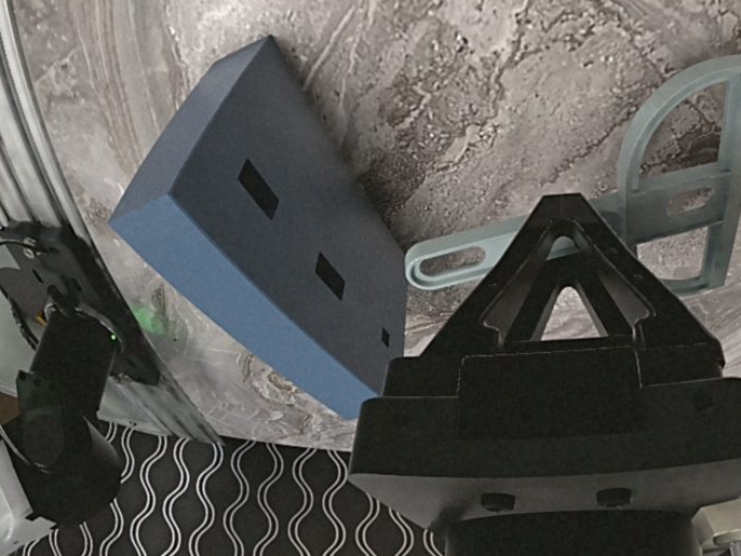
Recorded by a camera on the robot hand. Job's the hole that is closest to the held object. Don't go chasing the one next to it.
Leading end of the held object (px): [406, 271]
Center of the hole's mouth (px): [330, 277]
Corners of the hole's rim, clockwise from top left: [319, 250], [345, 281], [341, 302], [314, 272]
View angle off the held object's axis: 77°
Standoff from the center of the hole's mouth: 31.8 mm
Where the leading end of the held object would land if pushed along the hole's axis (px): [328, 289]
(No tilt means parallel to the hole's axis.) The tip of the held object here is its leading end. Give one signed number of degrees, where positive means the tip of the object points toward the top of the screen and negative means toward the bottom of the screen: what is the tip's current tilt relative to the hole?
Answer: -2
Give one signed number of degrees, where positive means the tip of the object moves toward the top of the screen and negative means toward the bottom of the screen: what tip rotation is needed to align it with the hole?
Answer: 2
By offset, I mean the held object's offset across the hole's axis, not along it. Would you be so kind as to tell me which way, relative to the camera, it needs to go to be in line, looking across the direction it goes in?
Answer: Away from the camera
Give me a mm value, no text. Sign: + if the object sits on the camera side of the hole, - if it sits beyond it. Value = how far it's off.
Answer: 3.6
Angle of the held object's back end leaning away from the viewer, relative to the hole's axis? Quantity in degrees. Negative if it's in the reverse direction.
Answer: 8
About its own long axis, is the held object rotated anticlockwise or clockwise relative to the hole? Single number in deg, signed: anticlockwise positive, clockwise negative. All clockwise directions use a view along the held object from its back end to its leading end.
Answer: -4
